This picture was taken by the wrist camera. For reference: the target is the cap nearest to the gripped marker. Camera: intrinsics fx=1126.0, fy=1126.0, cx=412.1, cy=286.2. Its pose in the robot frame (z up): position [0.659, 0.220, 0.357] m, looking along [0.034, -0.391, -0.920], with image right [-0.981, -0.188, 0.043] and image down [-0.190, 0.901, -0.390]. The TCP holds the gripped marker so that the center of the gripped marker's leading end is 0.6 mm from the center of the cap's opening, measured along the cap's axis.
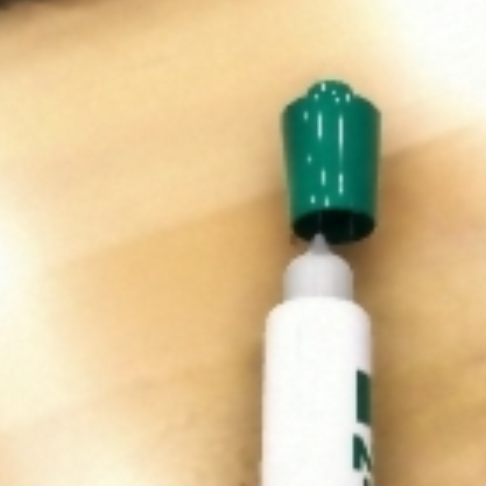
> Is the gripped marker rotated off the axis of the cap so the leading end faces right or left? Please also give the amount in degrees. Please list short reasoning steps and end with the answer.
Leading end at [318, 234]
30 mm back along its center line: [318, 399]
If it were straight, that would be at [322, 399]
The difference has a component of 4.4 px left
At about 6.14 px/mm, that's 4.4 / 6.14 = 0.7 mm
Its back end leans asin(0.7 / 30) = 1° that way, so its leading end points right
Final answer: 1 degree right

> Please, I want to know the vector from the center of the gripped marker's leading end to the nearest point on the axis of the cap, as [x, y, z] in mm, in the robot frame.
[-2.5, -0.6, 1.5]

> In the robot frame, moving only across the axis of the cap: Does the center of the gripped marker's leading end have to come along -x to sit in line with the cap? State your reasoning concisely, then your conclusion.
Move right ≈ 2.6 mm, along [-0.97, -0.24, -0.02]
Move farther from the camera ≈ -1.5 mm, along [0.02, 0.00, -1.00]
x: 2.6 × -0.97 + -1.5 × 0.02 = -2.6 mm
Final answer: Yes

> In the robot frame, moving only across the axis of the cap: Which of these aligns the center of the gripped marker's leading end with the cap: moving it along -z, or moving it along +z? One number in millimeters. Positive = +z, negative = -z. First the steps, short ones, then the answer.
Move right ≈ 2.6 mm, along [-0.97, -0.24, -0.02]
Move farther from the camera ≈ -1.5 mm, along [0.02, 0.00, -1.00]
z: 2.6 × -0.02 + -1.5 × -1.0 = 1.4 mm
Final answer: 1.4

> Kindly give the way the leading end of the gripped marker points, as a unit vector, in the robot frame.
[0.22, -0.98, -0.01]

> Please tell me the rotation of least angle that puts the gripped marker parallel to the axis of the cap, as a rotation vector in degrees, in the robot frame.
[-1, 0, 1]
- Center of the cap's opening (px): [333, 227]
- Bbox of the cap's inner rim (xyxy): [294, 209, 373, 243]
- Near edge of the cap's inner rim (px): [333, 209]
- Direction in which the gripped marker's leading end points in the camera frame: [-0.03, -0.92, 0.40]
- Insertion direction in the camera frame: [-0.05, -0.92, 0.39]
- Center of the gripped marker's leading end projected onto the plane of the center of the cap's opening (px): [318, 231]
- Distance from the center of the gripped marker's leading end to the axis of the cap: 3.0 mm
